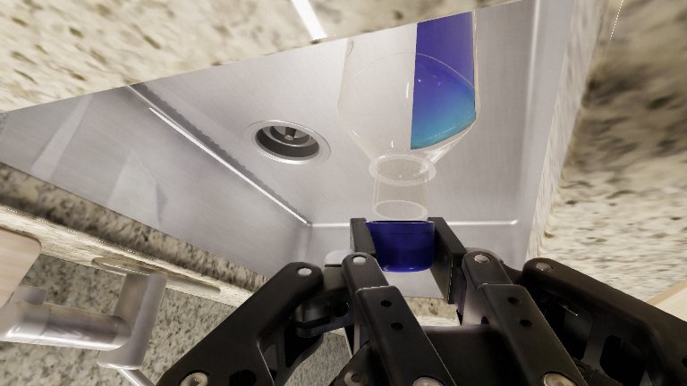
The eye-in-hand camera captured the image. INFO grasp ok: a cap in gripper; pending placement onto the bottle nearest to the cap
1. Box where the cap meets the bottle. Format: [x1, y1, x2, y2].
[330, 180, 450, 300]
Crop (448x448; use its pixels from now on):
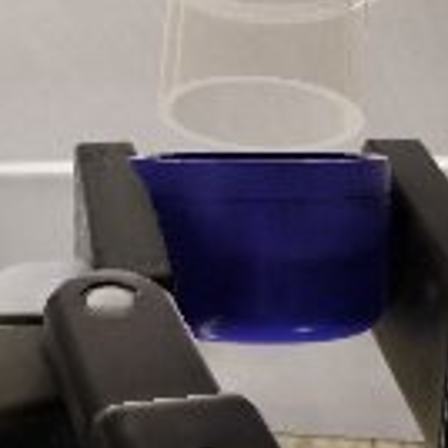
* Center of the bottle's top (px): x=258, y=116
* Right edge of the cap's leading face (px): x=388, y=156
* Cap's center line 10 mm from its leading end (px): x=257, y=242
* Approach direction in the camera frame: [0.12, -0.91, 0.40]
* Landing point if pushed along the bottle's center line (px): x=260, y=94

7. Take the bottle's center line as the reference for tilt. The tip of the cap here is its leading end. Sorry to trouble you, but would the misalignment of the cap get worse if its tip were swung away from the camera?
No

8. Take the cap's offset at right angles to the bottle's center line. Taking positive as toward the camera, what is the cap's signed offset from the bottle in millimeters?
+7 mm

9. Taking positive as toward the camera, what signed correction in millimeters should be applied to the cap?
-7 mm
